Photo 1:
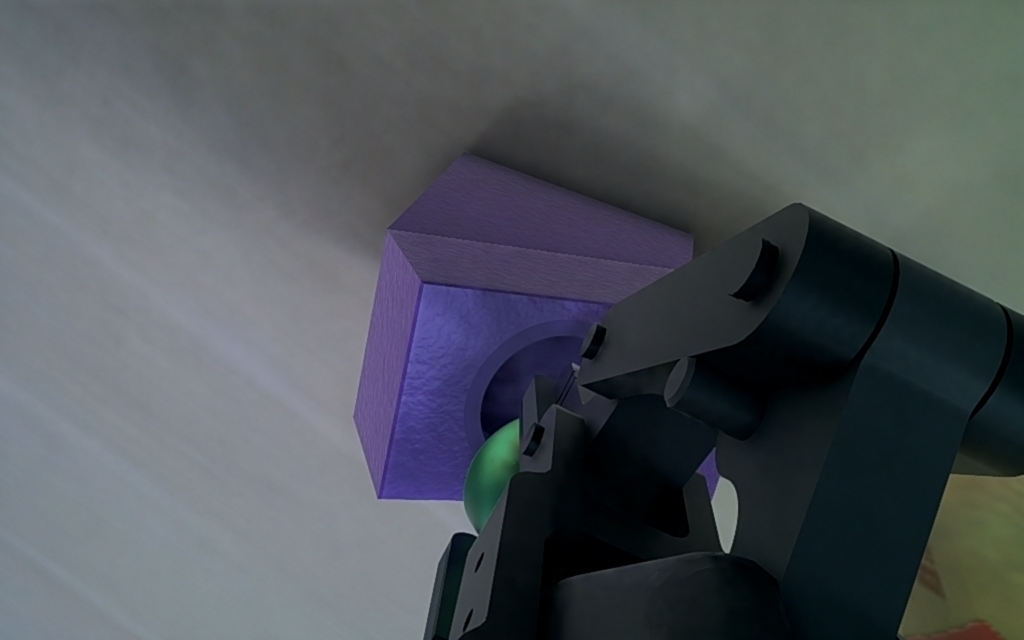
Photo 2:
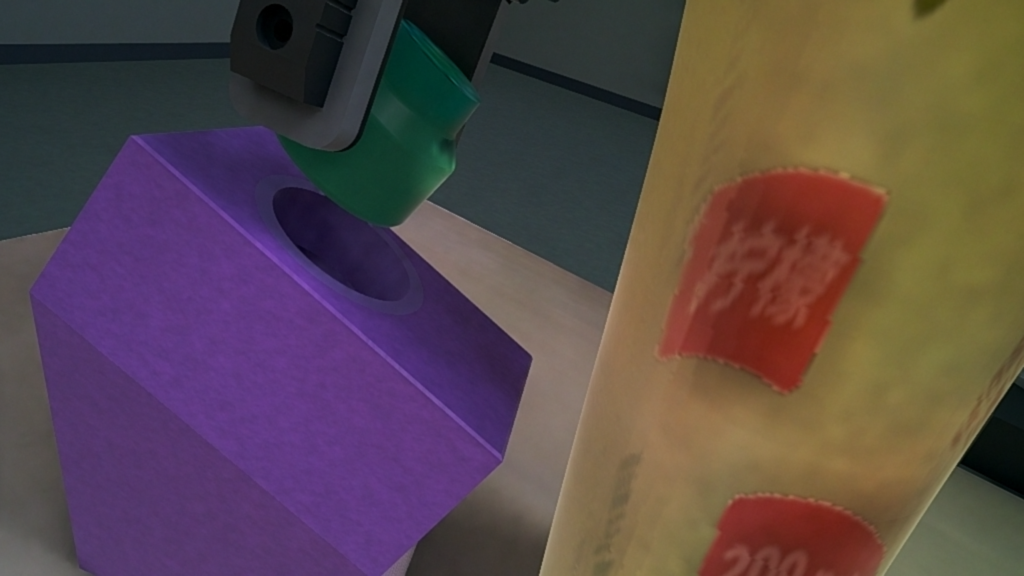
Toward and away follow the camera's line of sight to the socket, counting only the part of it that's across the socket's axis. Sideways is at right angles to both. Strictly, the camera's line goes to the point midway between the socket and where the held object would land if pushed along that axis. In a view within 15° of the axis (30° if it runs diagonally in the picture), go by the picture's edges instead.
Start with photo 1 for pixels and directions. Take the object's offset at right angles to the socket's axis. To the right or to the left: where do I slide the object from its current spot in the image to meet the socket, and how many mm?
To the right, 12.5 mm

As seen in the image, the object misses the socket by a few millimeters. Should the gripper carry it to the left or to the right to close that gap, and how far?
To the right, 12.5 mm

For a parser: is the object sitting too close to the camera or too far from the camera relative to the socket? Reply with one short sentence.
It is too far from the camera.

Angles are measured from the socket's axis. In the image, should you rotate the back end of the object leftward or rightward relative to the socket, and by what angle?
Leftward, 3°

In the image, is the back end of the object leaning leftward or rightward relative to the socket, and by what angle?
Rightward, 3°

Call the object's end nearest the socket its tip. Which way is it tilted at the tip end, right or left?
left

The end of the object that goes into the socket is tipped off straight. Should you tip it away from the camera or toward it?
away
